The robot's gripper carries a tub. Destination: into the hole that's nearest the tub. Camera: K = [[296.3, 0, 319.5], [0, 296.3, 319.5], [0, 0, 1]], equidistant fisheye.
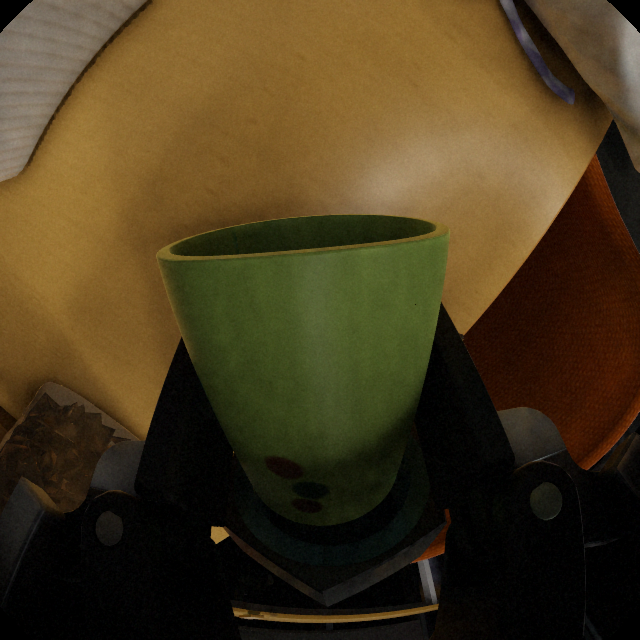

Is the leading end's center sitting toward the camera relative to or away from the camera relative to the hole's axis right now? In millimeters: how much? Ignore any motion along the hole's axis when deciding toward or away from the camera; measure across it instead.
away, 0.1 mm

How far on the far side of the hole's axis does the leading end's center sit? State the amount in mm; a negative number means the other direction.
+0.1

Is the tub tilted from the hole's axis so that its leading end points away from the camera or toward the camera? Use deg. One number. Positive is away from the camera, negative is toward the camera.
-4

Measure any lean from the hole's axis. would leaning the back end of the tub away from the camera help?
no

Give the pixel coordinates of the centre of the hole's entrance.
(331, 472)

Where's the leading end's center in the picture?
(323, 464)

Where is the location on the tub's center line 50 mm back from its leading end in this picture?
(304, 259)

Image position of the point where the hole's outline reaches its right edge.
(408, 463)

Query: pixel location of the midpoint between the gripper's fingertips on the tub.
(314, 339)

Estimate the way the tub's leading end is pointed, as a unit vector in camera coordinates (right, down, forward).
[0.07, 0.91, 0.41]

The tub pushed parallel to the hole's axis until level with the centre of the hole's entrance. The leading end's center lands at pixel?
(324, 472)

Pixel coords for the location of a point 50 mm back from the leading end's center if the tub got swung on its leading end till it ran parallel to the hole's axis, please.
(309, 265)

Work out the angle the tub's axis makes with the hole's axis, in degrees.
5°
